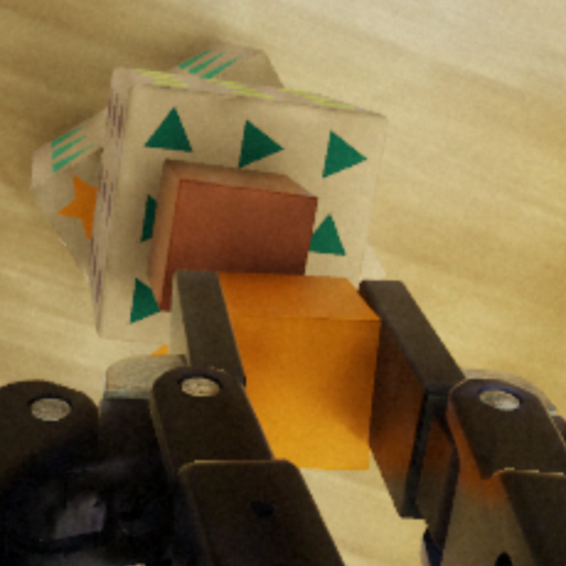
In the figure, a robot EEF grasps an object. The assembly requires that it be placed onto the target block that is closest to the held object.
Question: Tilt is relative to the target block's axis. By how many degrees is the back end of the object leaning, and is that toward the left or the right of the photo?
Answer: 3°, toward the left.
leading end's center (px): (271, 341)
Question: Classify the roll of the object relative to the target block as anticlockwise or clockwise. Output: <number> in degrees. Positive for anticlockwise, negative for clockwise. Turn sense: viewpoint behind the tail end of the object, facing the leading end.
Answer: 6
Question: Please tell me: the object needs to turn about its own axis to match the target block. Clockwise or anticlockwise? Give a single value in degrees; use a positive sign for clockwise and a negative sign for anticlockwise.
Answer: 6
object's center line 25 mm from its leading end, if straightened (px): (305, 393)
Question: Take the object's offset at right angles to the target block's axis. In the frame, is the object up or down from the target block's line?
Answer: It's down from the line in the frame.
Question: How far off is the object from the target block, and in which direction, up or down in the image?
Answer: 15.3 mm down
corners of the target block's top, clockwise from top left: (179, 178), (320, 197), (295, 328), (158, 312)
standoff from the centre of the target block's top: 3.4 mm
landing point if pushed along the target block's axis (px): (267, 335)
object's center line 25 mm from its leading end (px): (296, 393)
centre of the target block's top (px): (238, 255)
